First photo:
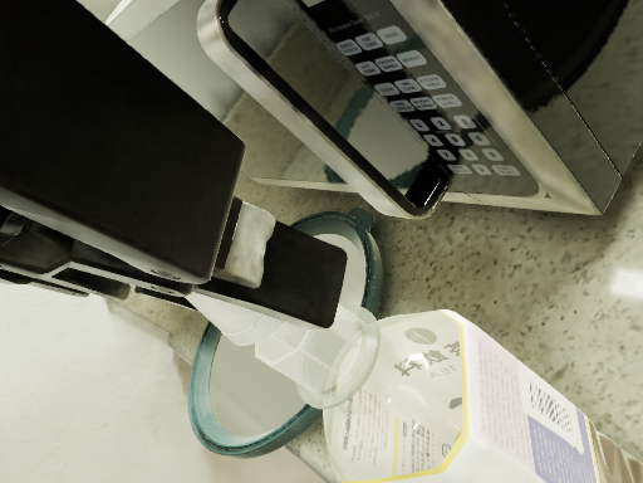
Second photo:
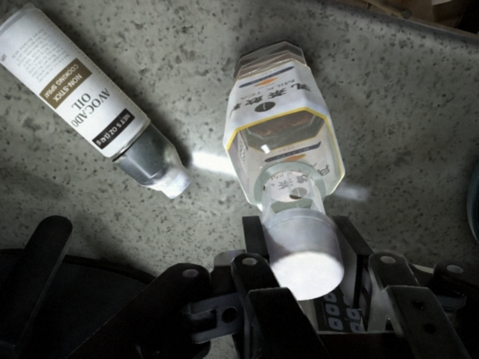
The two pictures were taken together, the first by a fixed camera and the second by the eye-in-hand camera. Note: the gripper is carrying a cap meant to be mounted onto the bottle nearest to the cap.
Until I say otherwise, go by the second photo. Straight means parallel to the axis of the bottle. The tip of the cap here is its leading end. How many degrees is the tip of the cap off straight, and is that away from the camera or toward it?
12°, toward the camera
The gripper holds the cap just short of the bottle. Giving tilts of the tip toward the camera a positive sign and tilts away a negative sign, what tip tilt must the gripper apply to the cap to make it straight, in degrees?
-12°
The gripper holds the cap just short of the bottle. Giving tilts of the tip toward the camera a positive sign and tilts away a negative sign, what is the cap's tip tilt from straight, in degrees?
+12°
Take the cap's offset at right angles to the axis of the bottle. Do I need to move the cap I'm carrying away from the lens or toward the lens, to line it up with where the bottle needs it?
I need to move it toward the lens.
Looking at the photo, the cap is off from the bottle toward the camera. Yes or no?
No
